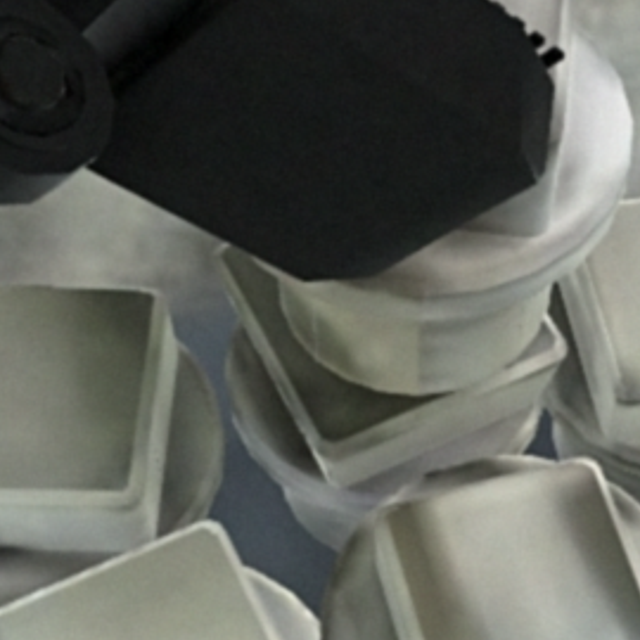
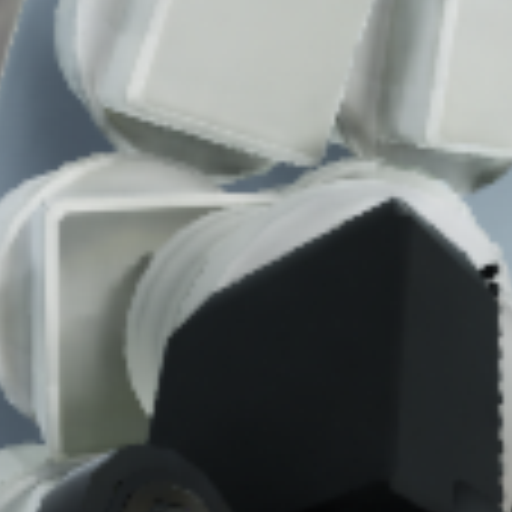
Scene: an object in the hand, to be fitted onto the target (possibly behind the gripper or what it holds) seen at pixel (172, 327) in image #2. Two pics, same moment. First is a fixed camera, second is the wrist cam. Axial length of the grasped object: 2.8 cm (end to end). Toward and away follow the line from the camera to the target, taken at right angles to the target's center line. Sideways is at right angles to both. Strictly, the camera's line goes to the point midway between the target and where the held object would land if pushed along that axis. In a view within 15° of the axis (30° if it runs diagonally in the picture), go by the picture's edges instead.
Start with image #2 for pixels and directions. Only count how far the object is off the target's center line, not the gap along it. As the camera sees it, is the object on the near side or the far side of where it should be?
the far side

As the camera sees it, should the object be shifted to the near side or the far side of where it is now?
the near side

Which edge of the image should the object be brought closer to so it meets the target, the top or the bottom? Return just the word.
bottom
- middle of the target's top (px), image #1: [388, 296]
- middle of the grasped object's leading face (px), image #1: [415, 286]
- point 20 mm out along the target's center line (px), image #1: [387, 123]
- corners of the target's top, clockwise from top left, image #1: [202, 244], [447, 153], [576, 349], [320, 460]
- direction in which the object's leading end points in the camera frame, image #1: [-0.10, 0.53, 0.84]
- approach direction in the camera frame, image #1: [-0.10, 0.53, 0.84]
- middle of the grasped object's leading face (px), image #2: [235, 328]
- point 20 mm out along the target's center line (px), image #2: [297, 389]
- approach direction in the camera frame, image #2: [-0.66, -0.24, 0.71]
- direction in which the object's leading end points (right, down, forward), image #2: [-0.66, -0.24, 0.71]
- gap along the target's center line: 5 mm
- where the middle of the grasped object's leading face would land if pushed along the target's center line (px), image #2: [208, 315]
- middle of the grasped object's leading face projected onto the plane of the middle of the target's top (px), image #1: [414, 324]
